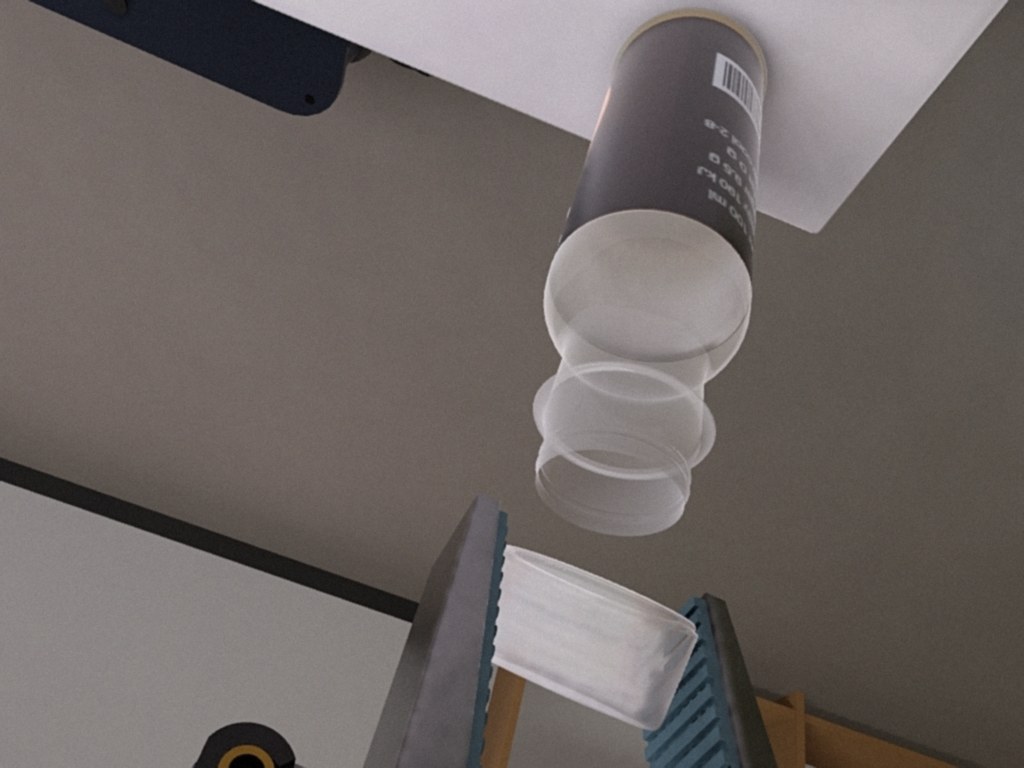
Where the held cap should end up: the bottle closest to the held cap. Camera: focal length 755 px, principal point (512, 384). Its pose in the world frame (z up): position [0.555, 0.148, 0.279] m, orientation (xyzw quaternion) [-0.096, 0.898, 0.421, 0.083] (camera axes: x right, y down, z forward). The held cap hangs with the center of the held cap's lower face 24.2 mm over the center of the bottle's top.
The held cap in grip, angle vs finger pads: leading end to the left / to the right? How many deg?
1 degree right

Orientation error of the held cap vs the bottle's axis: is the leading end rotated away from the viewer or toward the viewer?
Toward

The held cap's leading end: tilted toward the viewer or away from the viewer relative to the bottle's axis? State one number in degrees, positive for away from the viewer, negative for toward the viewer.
-21

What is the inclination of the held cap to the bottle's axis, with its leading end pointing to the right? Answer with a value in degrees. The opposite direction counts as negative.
10

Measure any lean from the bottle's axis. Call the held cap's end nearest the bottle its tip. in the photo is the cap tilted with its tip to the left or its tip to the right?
right

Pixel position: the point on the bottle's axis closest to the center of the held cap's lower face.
(592, 585)

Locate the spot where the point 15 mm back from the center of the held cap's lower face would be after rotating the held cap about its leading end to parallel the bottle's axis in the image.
(581, 660)

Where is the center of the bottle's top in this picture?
(610, 484)

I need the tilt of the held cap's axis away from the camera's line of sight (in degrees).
85

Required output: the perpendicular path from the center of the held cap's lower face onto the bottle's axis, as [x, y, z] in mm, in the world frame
[0.5, 0.0, 0.0]

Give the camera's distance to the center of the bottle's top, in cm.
16.7 cm

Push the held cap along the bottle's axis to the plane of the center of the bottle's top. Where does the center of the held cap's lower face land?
(612, 484)

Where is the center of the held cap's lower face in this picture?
(594, 586)

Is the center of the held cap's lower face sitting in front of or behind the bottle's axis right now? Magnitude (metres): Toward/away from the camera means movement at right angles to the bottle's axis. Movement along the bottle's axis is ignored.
0.000 m

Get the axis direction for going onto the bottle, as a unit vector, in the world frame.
[0.00, 0.00, -1.00]

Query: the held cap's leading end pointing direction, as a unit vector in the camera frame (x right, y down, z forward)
[0.38, -0.88, 0.28]

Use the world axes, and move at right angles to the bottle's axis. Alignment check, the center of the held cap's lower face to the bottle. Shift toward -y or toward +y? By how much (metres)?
0.000 m

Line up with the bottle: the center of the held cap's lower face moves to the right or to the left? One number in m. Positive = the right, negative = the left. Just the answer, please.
0.000
